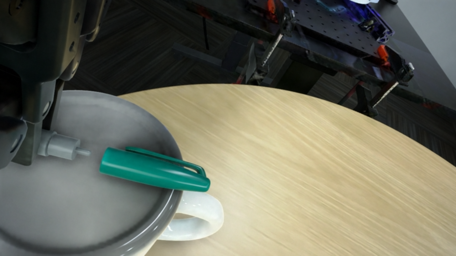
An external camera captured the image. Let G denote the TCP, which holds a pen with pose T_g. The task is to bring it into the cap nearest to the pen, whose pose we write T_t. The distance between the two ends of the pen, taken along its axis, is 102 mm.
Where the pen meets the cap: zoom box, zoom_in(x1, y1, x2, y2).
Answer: zoom_in(20, 90, 140, 210)
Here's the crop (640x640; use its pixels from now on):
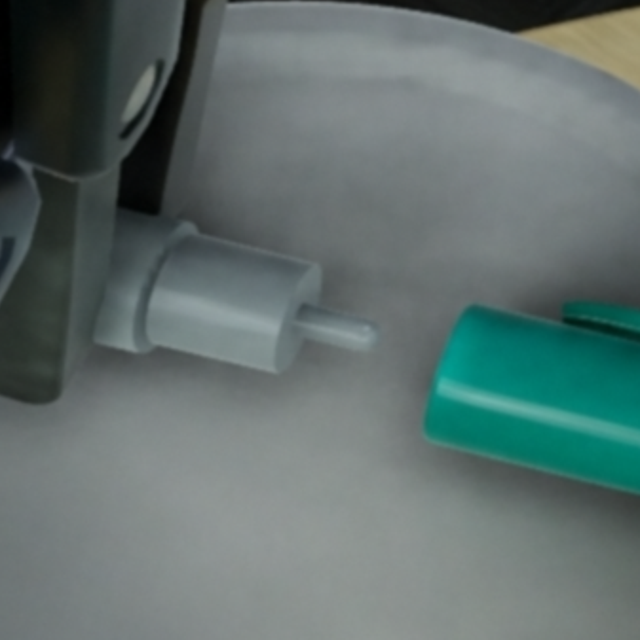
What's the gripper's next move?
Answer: Move the pen 1.2 mm down in the image and 1.4 mm farther from the camera. Then push it straight in.
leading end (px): (380, 338)
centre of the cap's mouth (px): (448, 370)
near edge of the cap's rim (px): (439, 368)
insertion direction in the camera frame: [0.93, 0.28, 0.23]
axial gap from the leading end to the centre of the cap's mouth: 5.8 mm
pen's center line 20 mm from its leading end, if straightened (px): (126, 275)
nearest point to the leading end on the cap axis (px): (378, 353)
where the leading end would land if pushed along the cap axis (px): (450, 356)
